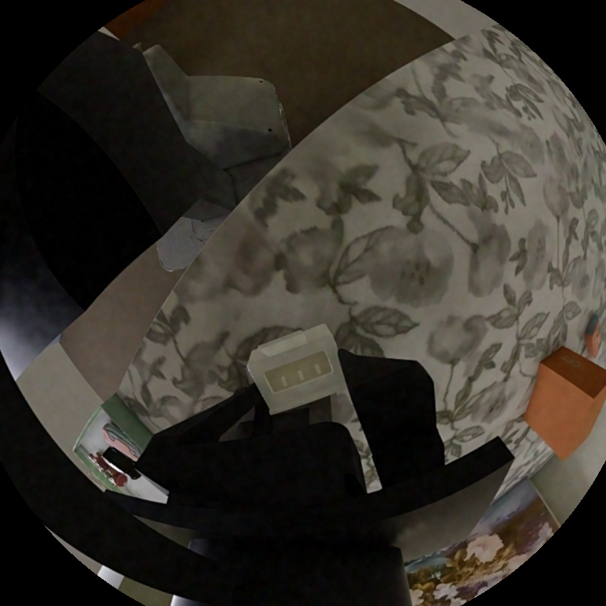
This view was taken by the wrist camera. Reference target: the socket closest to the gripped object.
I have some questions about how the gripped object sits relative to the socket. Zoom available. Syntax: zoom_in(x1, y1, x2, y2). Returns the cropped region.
zoom_in(180, 320, 460, 600)
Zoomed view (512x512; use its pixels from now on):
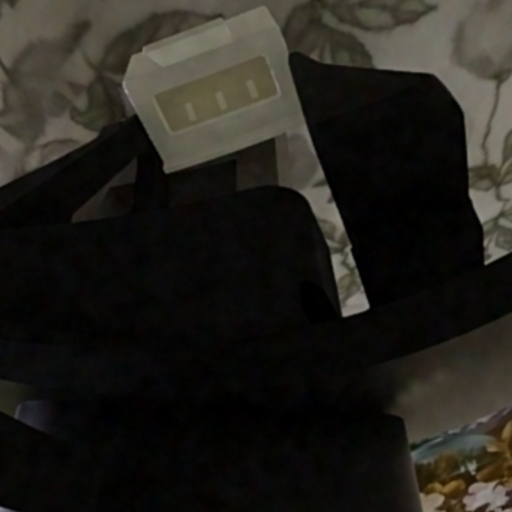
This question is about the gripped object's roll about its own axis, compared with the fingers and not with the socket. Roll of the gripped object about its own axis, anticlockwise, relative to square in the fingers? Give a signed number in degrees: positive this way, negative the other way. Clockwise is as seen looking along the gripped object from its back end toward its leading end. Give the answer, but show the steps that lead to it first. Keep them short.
Across its leading end, its midline runs from [167, 153] to [303, 104]
Square in the fingers, that would run from [168, 148] to [305, 109]
So it's rolled about 8° anticlockwise
So: 8
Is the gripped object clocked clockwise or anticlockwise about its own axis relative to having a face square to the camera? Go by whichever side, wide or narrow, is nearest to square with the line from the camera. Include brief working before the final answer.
Across its leading end, its midline runs from [167, 153] to [303, 104]
Square to the camera, that would run from [167, 158] to [301, 100]
So it's rolled about 7° clockwise
So: clockwise
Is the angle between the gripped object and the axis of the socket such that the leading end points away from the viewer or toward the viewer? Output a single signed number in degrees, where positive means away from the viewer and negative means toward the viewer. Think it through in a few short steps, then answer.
If it were straight, the gripped object would be seen about 59° from end-on
It's seen about 59° from end-on
Its back end leans 59 - 59 = 0°
So: 0
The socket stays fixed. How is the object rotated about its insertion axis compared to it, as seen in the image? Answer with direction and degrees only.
counterclockwise 8 degrees
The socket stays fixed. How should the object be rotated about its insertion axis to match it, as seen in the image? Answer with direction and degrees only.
clockwise 8 degrees
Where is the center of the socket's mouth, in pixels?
[162, 201]
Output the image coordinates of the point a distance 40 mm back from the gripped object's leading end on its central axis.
[188, 23]
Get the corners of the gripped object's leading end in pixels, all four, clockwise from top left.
[168, 135], [295, 88], [313, 122], [165, 174]
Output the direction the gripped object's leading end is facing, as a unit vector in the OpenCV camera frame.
[0.35, 0.92, 0.19]
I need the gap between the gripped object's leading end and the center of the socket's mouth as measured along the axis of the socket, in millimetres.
12.6 mm
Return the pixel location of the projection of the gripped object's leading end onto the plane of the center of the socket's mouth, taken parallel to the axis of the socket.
[247, 158]
